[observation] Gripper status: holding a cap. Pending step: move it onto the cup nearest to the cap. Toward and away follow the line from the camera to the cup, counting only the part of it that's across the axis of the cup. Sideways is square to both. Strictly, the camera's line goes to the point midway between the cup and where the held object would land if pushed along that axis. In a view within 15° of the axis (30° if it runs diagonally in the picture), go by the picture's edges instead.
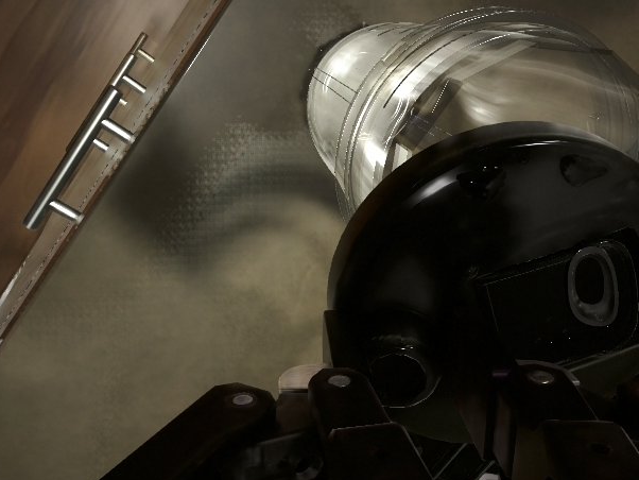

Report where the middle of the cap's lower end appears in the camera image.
(495, 287)
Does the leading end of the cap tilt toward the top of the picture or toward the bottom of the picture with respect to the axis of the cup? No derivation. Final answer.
up
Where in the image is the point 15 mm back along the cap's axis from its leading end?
(515, 315)
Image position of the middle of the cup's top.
(538, 197)
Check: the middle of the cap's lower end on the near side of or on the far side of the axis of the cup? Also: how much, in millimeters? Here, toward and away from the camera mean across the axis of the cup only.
2 mm to the near side
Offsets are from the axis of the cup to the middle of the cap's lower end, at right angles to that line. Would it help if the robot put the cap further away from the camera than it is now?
Yes
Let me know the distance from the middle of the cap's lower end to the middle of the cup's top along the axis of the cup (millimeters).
14
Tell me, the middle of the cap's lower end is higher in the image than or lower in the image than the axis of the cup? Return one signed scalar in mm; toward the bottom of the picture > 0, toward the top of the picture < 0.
28
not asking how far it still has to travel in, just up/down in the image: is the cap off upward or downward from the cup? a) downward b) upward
a
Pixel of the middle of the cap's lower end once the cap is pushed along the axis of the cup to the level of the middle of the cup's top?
(474, 267)
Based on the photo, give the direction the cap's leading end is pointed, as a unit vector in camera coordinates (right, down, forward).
[-0.07, -0.46, 0.88]
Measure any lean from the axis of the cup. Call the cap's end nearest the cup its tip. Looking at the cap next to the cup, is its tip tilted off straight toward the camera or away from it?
Its tip is tilted off away from the camera.
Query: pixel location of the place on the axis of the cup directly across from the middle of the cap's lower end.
(565, 213)
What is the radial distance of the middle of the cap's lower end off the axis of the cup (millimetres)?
28
